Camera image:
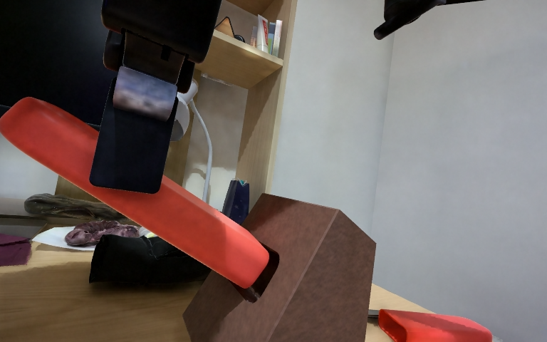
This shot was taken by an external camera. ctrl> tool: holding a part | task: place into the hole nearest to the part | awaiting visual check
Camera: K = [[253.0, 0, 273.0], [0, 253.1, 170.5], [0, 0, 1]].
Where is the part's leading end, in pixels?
(246, 256)
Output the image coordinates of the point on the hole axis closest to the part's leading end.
(245, 262)
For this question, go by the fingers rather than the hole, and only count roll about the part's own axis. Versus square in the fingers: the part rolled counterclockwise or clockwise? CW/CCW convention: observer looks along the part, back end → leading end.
Clockwise
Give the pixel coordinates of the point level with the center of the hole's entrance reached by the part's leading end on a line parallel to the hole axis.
(248, 257)
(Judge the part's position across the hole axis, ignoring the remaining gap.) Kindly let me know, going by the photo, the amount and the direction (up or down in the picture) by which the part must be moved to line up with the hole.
Down, 2.9 mm
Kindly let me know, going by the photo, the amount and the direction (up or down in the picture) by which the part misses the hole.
Up, 2.9 mm
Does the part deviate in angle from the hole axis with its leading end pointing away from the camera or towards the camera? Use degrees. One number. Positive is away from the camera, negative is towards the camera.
-1
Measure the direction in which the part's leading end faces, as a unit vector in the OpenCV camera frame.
[0.69, 0.60, 0.40]
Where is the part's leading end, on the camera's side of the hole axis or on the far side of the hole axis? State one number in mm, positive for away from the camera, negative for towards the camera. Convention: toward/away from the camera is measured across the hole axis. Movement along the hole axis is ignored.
+2.6
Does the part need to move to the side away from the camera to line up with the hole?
No
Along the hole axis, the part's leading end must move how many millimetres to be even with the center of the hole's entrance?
1.7 mm
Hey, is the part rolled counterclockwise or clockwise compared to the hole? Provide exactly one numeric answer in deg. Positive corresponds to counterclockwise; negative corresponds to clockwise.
-8
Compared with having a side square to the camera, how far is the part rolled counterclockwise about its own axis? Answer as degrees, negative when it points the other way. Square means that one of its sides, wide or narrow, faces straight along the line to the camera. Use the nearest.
-10
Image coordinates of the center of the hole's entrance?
(247, 263)
